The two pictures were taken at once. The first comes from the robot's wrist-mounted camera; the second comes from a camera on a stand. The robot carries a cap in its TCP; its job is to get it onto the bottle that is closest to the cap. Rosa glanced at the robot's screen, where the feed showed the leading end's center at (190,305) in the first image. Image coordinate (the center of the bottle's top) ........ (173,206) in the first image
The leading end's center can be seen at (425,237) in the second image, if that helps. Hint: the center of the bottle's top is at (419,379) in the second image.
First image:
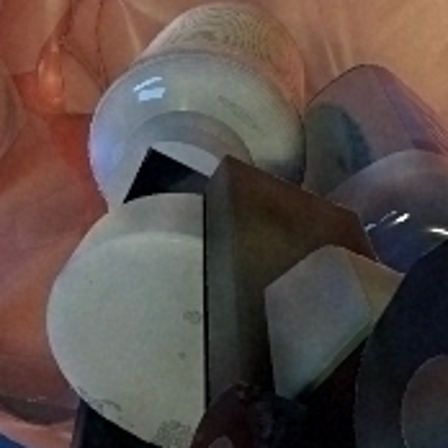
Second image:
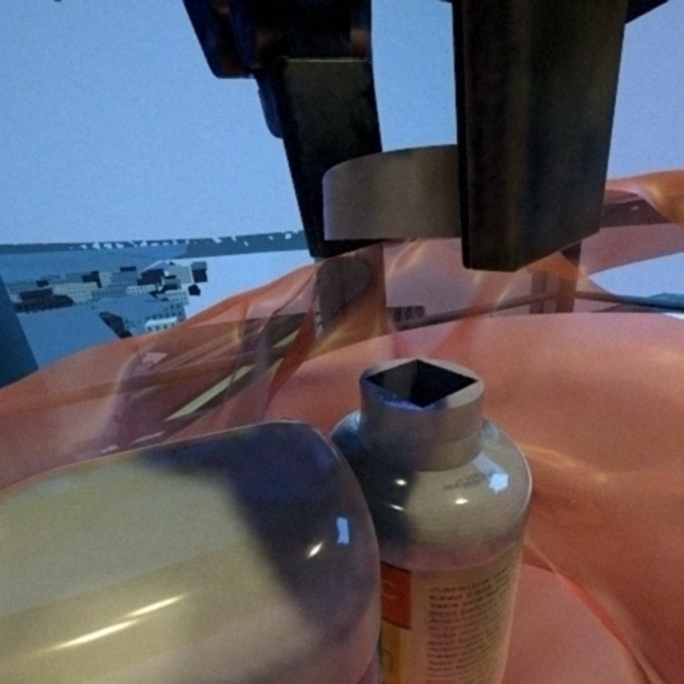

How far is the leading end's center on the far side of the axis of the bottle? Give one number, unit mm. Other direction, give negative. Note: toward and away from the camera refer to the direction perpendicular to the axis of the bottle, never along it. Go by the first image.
-6.5
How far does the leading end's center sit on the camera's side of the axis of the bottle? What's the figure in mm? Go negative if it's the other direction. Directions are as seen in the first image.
6.5
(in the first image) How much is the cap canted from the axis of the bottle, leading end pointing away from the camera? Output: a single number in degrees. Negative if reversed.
2
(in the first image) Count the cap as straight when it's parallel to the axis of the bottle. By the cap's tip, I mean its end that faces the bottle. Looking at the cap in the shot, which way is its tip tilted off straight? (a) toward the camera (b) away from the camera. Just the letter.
b
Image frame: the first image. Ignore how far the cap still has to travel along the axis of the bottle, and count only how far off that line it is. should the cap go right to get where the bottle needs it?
no
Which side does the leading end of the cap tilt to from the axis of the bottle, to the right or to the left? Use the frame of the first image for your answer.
Right
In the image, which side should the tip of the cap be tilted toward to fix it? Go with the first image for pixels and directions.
Left
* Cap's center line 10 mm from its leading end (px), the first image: (176,350)
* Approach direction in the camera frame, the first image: [0.26, -0.45, 0.85]
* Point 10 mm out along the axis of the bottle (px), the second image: (419,342)
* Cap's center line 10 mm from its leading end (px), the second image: (428,181)
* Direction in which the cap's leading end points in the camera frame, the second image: [0.02, 0.95, 0.30]
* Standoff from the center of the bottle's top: 35.2 mm
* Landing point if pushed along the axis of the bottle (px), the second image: (422,399)
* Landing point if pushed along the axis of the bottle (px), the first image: (219,194)
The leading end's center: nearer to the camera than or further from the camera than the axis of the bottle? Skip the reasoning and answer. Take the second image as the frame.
Nearer
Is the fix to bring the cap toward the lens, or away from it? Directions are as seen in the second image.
Away from the lens, 10.7 mm.
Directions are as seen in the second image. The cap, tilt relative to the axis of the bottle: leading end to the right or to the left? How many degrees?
2° left
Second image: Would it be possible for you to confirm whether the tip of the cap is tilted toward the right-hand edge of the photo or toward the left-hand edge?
It is tilted toward the left-hand edge.
